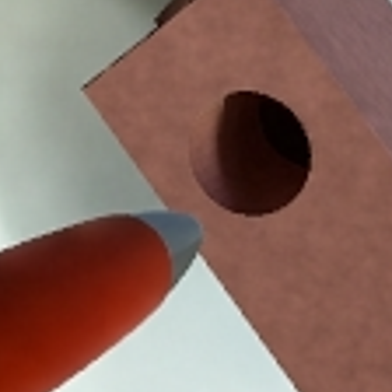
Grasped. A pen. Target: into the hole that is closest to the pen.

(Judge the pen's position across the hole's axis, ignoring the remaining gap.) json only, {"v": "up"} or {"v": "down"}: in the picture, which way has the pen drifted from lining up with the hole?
{"v": "down"}
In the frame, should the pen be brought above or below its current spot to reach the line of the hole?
Above
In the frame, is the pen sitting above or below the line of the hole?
Below
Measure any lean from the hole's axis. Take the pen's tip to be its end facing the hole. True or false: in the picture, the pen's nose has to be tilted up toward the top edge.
True
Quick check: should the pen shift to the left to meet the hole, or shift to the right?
It should shift to the left.
